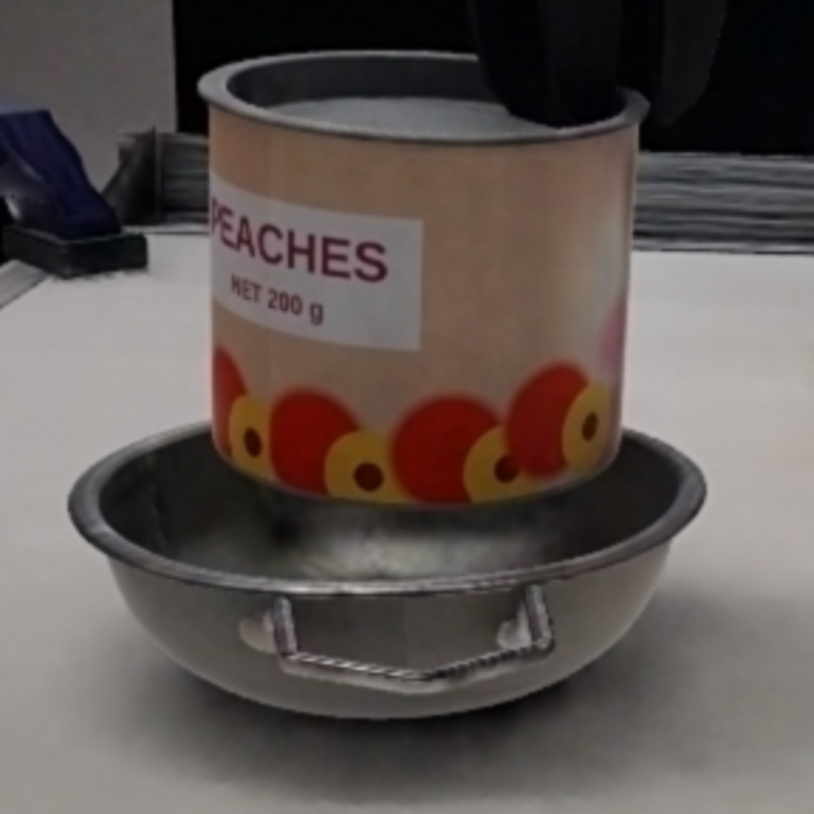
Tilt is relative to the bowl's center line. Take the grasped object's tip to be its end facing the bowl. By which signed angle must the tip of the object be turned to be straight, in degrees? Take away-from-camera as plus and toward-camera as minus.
-4°
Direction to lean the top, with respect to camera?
Away from the camera.
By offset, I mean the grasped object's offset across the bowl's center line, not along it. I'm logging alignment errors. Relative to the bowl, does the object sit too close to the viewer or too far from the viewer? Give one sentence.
It sits too far from the viewer.
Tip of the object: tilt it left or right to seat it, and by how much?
Right by 2°
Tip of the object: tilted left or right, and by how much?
Left by 2°
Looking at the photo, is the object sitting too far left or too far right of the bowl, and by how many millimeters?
Too far right, 4.1 mm
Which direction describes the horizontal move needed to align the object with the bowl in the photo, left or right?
Left
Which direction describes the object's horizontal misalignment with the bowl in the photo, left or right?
Right
